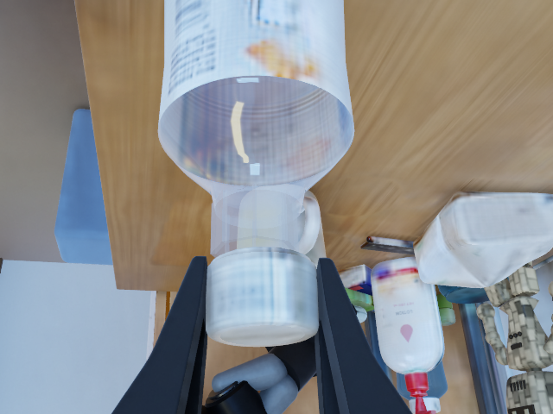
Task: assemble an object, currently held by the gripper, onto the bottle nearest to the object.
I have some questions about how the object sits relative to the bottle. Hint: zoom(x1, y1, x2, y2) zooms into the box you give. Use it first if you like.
zoom(180, 200, 360, 380)
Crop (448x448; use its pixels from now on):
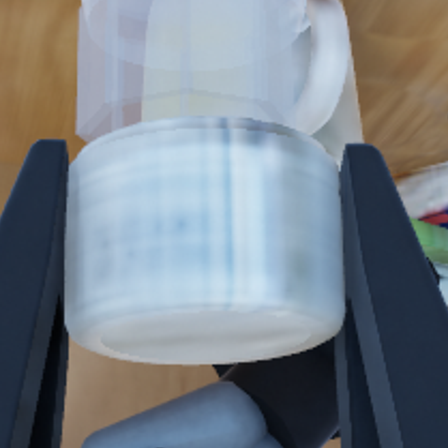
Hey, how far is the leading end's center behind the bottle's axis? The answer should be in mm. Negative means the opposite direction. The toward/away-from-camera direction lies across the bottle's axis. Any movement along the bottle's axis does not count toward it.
-1.8
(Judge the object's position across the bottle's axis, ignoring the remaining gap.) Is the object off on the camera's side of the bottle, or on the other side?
the camera's side
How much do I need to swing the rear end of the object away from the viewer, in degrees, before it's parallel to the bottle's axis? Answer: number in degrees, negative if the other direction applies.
-0.8
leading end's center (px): (201, 159)
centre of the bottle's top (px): (186, 132)
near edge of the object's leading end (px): (201, 111)
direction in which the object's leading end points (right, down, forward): [-0.03, -0.90, 0.44]
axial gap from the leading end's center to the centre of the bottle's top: 3.8 mm
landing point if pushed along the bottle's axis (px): (201, 126)
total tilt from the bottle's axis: 0.8°
